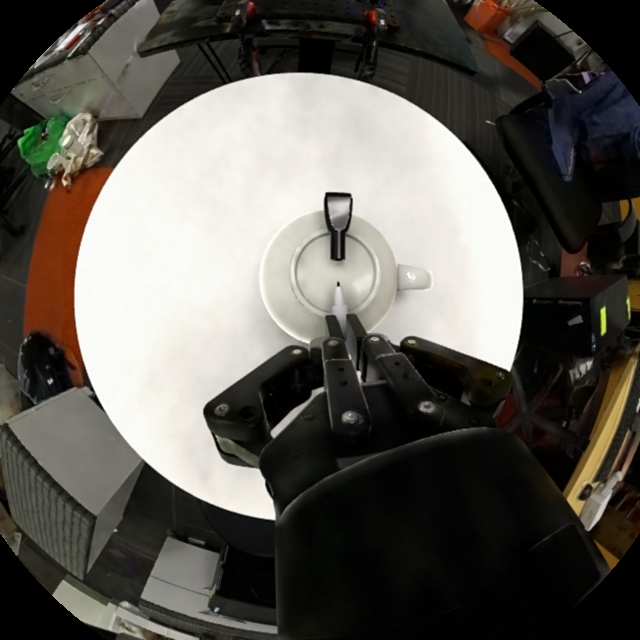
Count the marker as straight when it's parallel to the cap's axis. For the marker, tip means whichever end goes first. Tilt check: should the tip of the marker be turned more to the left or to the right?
right

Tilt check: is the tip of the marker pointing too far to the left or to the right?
left
